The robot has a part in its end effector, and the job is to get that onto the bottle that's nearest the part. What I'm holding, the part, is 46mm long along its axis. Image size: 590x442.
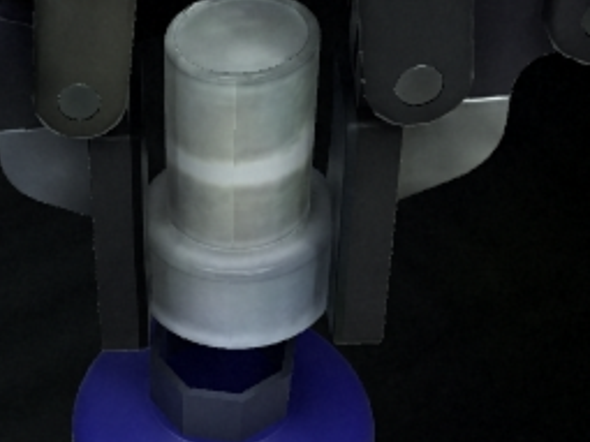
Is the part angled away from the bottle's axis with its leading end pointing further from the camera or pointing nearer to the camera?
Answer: Nearer
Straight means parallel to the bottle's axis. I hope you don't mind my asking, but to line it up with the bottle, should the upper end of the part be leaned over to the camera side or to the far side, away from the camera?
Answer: Camera side
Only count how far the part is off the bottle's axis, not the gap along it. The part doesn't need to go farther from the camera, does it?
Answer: No, it doesn't.
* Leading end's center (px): x=235, y=279
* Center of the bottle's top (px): x=223, y=342
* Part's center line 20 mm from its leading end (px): x=237, y=180
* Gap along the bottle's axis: 13 mm
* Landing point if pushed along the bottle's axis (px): x=231, y=329
